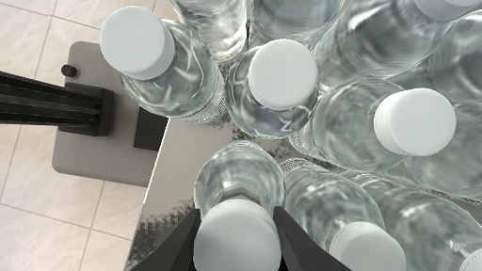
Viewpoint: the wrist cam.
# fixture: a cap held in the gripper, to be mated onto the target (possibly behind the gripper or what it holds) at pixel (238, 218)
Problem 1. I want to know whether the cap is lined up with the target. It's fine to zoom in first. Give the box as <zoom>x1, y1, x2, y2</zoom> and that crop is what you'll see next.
<zoom>190, 141, 320, 271</zoom>
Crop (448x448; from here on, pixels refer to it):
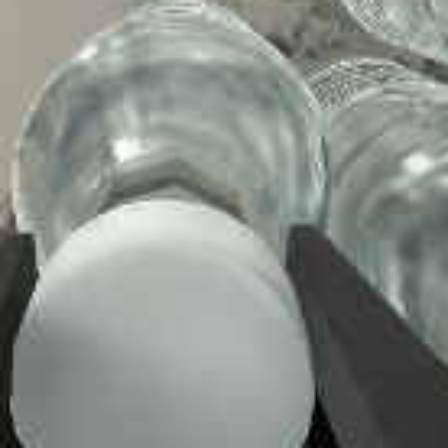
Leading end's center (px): (164,334)
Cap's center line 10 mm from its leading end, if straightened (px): (162,370)
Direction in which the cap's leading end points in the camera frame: [0.01, -0.04, 1.00]
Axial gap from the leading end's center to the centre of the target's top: 19.3 mm
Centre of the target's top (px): (167,267)
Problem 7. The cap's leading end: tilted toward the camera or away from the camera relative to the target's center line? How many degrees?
Toward, 2°
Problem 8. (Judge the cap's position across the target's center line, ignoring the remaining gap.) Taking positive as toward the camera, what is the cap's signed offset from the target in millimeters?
-1.5 mm
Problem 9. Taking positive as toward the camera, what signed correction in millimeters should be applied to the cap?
+1.5 mm
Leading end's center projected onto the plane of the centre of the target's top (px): (168,279)
